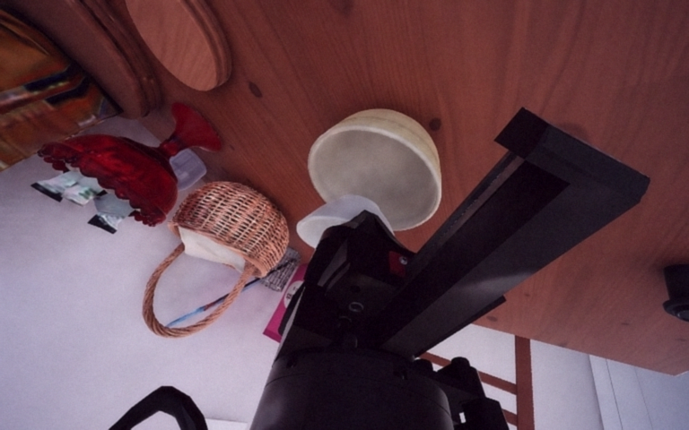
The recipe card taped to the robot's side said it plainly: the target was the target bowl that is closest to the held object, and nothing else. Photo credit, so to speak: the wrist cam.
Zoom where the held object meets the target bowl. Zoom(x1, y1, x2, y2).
zoom(220, 40, 450, 270)
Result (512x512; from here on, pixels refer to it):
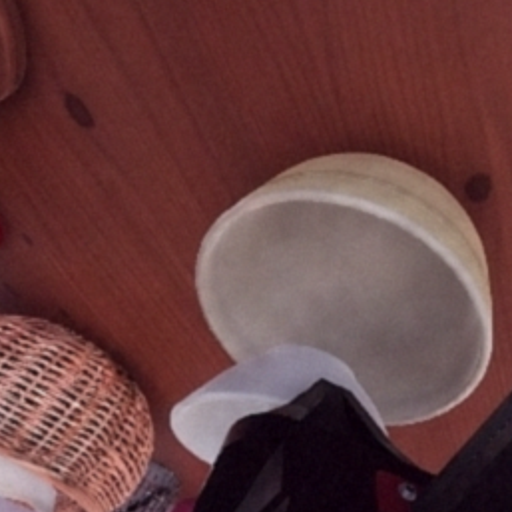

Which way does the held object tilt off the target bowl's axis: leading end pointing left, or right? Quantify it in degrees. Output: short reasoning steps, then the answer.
Leading end at (307, 374)
10 mm back along its center line: (301, 395)
If it were straight, that would be at (298, 393)
The difference has a component of 3.5 px right
At about 2.52 px/mm, that's 3.5 / 2.52 = 1.4 mm
Its tail end leans asin(1.4 / 10) = 8° that way, so its leading end points left
=> Left, 8 degrees

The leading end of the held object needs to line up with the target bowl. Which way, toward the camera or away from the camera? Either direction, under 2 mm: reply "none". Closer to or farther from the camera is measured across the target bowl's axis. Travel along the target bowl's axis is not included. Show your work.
Leading end at (307, 374), target bowl at (328, 333)
Gap along the axis ≈ 9.1 mm
Pushed straight in, it lands at (315, 358)
Its miss has a component of 29.0 px away from the camera
Scale that way ≈ 1.6 px/mm
Offset = 29.0 / 1.6 = 18.1 mm
=> Toward

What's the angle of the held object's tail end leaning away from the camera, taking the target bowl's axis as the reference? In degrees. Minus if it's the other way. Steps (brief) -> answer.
If it were straight, the held object would be seen about 54° from end-on
It's seen about 59° from end-on
Its tail end leans 59 - 54 = 5° away from the camera, so its leading end points toward the camera
=> 5

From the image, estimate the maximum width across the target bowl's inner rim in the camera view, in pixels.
293 px

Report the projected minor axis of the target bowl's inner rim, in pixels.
200 px

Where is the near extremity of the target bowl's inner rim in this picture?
(384, 218)

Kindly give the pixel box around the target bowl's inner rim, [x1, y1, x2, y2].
[202, 200, 480, 422]

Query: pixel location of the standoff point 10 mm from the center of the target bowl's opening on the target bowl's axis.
(320, 351)

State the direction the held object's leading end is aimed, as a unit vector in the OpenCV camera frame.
[0.28, -0.84, 0.47]
